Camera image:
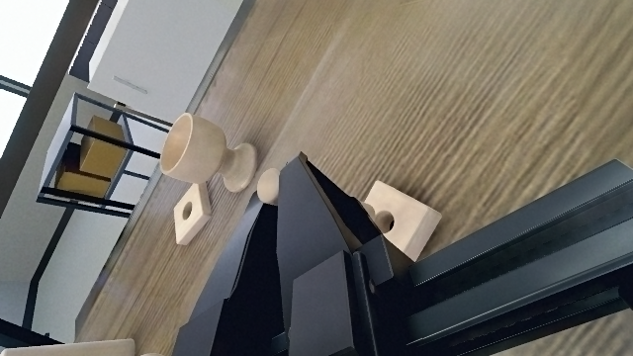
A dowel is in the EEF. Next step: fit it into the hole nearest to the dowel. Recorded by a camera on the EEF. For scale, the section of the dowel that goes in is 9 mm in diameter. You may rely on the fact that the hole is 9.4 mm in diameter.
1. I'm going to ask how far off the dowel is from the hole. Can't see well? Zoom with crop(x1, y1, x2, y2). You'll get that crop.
crop(350, 180, 450, 280)
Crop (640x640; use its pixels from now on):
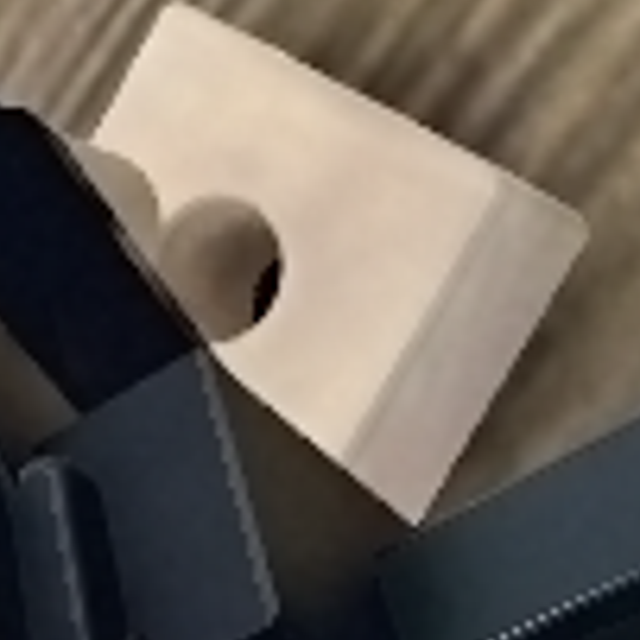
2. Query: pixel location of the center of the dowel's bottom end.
(94, 227)
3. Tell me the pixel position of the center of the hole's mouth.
(211, 267)
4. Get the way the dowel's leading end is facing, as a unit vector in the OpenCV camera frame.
[0.61, 0.25, 0.75]
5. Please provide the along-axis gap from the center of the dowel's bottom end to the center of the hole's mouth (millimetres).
20.4 mm
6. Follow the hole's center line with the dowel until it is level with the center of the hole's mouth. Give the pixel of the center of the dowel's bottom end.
(261, 289)
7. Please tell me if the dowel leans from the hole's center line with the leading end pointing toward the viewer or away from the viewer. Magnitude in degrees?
Away, 4 degrees
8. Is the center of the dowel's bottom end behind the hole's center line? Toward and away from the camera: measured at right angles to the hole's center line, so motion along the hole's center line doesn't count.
No
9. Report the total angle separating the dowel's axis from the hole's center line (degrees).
4 degrees
